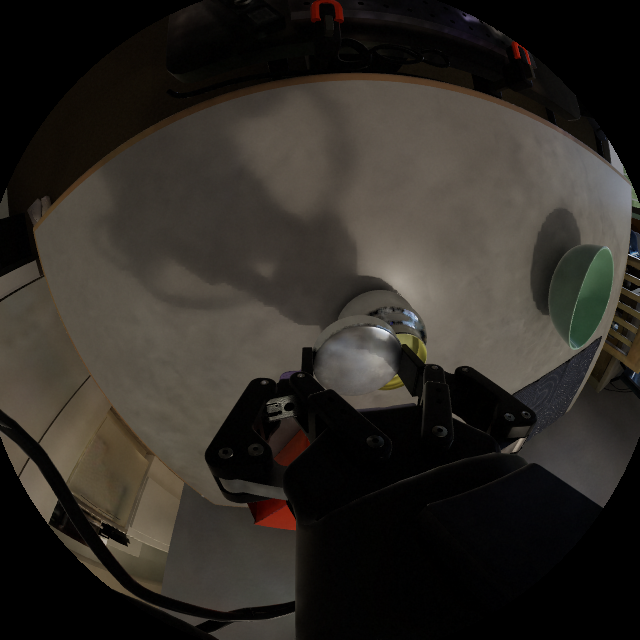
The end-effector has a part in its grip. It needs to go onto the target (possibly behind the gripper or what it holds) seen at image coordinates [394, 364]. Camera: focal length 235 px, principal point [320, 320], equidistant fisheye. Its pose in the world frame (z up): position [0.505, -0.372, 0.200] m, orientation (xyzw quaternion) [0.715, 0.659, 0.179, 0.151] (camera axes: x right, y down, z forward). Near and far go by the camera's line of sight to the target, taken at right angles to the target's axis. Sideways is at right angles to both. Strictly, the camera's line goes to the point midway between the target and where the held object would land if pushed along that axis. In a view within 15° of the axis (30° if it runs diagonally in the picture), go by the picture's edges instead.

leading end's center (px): [356, 353]
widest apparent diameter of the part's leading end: 87 px
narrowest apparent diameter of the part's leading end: 68 px
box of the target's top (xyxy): [359, 333, 426, 390]
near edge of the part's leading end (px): [339, 319]
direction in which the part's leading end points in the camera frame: [-0.05, -0.48, 0.88]
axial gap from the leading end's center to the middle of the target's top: 1 mm
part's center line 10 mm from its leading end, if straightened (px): [358, 362]
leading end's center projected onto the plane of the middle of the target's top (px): [355, 352]

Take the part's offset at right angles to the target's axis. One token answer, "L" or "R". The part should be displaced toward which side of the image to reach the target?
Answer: R

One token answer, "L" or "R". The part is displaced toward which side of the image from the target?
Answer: L

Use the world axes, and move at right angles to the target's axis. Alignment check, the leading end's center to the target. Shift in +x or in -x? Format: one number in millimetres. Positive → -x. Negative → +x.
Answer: -15

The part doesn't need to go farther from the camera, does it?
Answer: Yes, it does.

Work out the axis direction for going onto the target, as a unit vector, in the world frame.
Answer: [0.00, 0.00, -1.00]

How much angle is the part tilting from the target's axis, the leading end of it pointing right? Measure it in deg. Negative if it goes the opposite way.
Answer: 1

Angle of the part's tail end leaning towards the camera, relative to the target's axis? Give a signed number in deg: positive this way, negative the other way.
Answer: -1

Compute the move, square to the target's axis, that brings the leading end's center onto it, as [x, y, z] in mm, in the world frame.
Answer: [15.5, 31.7, 0.0]

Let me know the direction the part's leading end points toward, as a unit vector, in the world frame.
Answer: [-0.03, 0.01, -1.00]
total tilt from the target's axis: 2°
